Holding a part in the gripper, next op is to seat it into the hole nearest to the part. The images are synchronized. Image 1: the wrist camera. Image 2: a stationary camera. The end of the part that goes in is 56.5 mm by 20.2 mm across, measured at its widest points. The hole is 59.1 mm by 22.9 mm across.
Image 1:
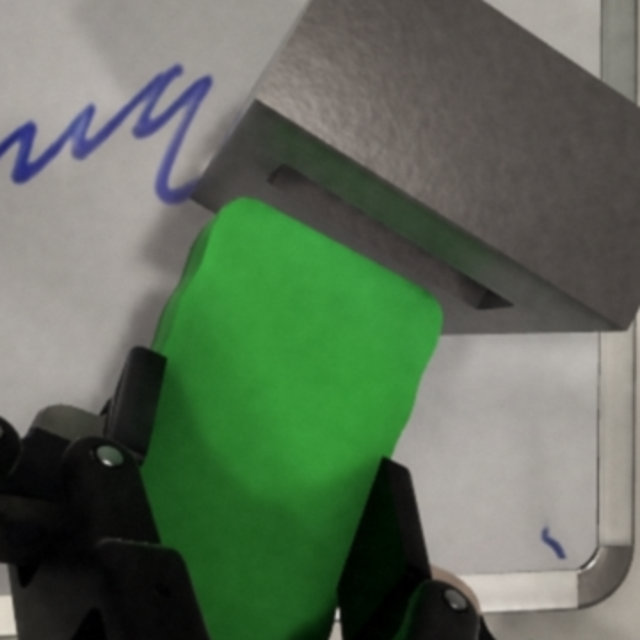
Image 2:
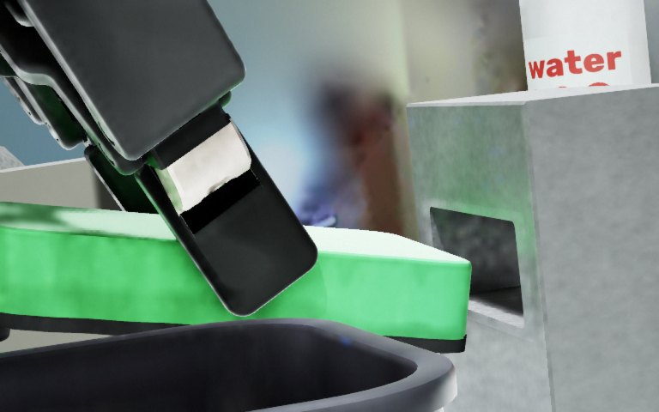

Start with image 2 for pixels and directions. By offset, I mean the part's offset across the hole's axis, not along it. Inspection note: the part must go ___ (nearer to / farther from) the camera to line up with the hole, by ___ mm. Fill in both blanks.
Nearer to, 9.6 mm
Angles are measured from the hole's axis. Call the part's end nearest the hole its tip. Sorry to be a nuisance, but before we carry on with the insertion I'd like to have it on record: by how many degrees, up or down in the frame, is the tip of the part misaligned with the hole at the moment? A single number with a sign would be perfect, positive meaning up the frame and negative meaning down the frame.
-11°
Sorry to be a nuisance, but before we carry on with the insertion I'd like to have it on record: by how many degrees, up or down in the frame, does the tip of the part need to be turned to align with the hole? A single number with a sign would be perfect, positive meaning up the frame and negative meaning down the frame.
+11°
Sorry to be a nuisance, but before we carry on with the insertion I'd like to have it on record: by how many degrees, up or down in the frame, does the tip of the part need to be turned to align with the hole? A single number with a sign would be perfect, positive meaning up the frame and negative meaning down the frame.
+11°
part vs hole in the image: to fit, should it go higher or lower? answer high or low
high
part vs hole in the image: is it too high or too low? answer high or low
low
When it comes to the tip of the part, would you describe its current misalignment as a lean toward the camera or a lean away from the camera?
Away
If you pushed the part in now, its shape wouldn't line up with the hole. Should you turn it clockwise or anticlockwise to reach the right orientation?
Turn it anticlockwise.
